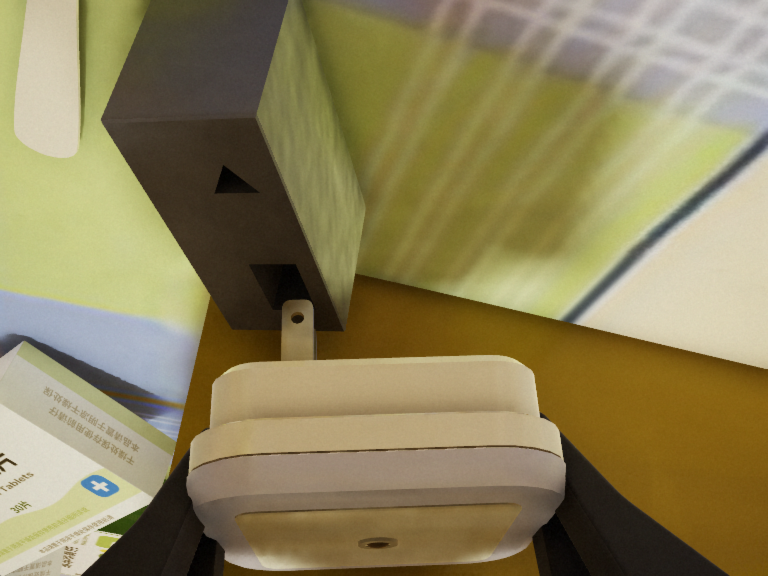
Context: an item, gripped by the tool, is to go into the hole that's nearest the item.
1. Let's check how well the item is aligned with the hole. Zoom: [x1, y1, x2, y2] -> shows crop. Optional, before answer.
[120, 136, 560, 576]
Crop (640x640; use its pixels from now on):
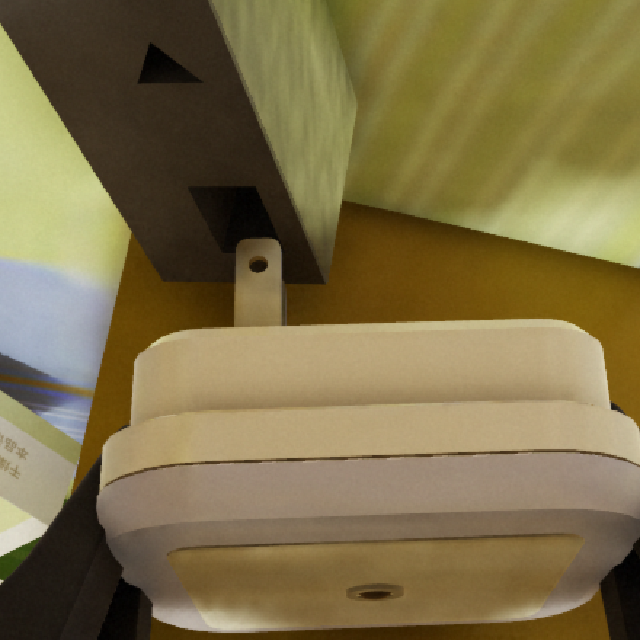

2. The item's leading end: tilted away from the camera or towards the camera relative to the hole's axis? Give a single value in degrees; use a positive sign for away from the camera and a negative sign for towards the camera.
-2

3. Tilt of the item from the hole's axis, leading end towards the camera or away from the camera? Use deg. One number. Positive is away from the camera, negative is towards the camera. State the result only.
-2

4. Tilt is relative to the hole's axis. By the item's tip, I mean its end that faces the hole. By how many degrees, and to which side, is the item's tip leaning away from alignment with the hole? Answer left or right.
10 degrees, left

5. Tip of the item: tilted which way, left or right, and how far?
10° to the left

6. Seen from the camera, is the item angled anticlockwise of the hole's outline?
No

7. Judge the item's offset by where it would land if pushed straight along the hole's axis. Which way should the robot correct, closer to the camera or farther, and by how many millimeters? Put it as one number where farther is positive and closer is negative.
-3 mm

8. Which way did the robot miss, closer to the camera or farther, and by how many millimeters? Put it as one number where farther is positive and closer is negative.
+3 mm

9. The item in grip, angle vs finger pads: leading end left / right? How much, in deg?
Right, 1 degree

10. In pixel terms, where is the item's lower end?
(261, 260)

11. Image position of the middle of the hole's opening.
(238, 221)

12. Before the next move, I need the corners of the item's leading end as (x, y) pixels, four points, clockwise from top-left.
(236, 238), (280, 237), (285, 280), (244, 281)

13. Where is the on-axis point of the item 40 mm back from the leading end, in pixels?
(259, 529)

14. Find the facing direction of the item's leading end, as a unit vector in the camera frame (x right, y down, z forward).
[-0.04, -0.88, 0.48]

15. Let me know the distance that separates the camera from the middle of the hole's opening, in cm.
17.8 cm

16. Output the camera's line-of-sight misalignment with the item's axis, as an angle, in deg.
63 degrees

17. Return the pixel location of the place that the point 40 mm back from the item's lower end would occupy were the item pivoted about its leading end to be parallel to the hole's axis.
(208, 521)

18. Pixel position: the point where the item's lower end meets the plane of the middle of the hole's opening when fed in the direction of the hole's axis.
(266, 236)
